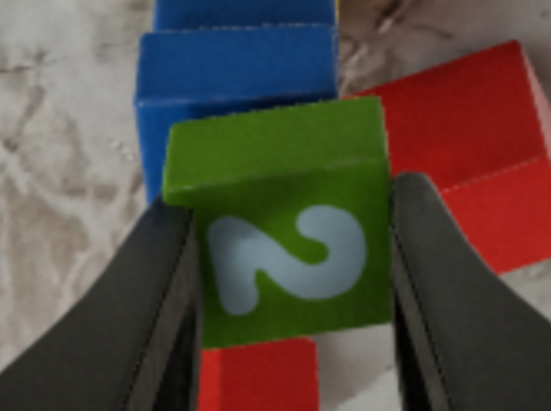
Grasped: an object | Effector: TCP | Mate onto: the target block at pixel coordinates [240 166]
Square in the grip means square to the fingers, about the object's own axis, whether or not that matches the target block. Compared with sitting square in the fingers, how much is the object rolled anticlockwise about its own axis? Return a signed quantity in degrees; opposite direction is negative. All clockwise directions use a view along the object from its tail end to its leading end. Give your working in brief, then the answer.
Across its leading end, its midline runs from [187, 202] to [391, 173]
Square in the fingers, that would run from [185, 194] to [392, 181]
So it's rolled about 6° anticlockwise
So: +6

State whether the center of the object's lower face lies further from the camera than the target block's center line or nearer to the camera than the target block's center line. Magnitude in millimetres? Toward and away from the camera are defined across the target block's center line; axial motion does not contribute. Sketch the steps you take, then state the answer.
Leading end at [289, 187], target block at [240, 166]
Gap along the axis ≈ 4.8 mm
Pushed straight on, it lands at [288, 160]
Its miss has a component of 3.1 px nearer to the camera
Scale that way ≈ 4.67 px/mm
Offset = 3.1 / 4.67 = 0.7 mm
So: nearer, 0.7 mm

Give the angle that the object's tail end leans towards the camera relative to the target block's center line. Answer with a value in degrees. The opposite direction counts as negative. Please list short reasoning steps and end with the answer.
Leading end at [289, 187]
10 mm back along its center line: [289, 238]
If it were straight, that would be at [291, 248]
The difference has a component of 8.9 px nearer to the camera
At about 4.74 px/mm, that's 8.9 / 4.74 = 1.9 mm
Its tail end leans asin(1.9 / 10) = 11° that way, so its leading end points further from the camera
So: +11

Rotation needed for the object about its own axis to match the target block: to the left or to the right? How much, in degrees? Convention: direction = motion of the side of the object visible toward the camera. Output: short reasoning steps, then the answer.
Across its leading end, its midline runs from [187, 202] to [391, 173]
Matched to the target block, that would run from [185, 194] to [392, 181]
So it's rolled about 6° to the left
So: right, 6 degrees

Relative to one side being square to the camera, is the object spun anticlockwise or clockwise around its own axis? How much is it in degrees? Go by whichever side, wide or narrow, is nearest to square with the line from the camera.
anticlockwise, 8 degrees

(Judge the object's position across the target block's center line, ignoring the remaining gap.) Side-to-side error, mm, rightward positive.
6.9 mm

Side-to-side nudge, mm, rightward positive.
-6.9 mm

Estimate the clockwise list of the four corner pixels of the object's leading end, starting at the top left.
[168, 119], [380, 89], [402, 251], [204, 280]

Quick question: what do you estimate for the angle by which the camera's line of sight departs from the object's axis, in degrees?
40 degrees
